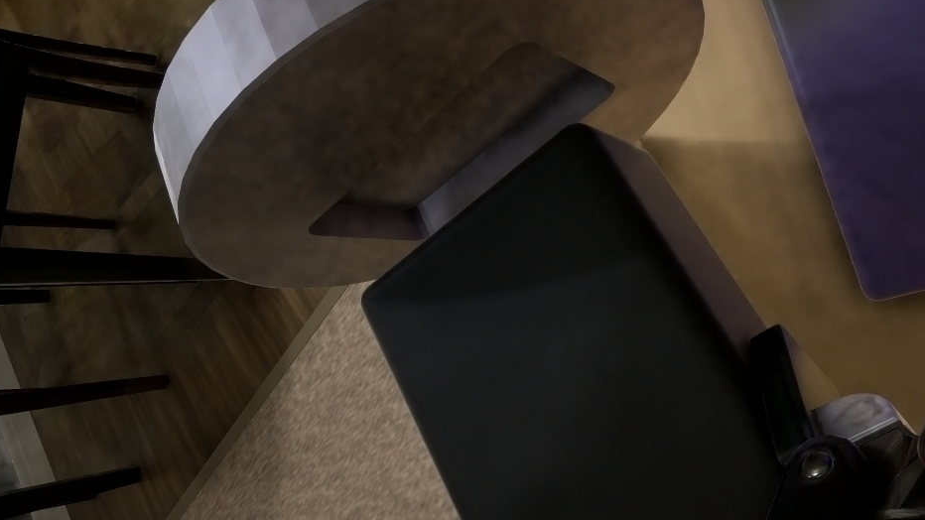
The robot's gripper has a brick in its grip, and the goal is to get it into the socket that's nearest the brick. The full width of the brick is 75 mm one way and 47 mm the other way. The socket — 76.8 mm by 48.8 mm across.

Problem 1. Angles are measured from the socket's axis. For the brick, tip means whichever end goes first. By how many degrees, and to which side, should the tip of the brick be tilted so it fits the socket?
3° to the right
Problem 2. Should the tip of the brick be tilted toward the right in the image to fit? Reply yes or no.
yes
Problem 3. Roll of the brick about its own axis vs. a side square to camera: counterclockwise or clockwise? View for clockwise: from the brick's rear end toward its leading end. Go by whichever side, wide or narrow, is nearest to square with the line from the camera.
Counterclockwise
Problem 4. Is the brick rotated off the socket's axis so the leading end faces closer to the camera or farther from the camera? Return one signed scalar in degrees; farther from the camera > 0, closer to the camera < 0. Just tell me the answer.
-1
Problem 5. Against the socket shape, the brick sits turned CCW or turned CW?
CW
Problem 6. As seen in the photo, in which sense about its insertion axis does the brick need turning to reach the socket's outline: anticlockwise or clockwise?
anticlockwise
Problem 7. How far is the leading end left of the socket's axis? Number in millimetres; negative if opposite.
-2
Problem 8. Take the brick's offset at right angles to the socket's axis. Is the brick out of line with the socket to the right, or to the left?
right
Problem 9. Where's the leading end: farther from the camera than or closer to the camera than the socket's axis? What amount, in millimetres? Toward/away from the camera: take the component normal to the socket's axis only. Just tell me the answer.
8 mm farther
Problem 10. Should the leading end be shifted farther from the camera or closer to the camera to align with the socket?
Closer
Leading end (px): (500, 217)
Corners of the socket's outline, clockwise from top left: (299, 234), (522, 36), (621, 88), (424, 241)
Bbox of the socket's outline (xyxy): [299, 36, 621, 241]
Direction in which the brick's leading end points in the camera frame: [-0.46, -0.83, 0.31]
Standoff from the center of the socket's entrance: 16 mm
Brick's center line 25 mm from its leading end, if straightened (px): (542, 301)
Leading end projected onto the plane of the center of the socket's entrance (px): (476, 167)
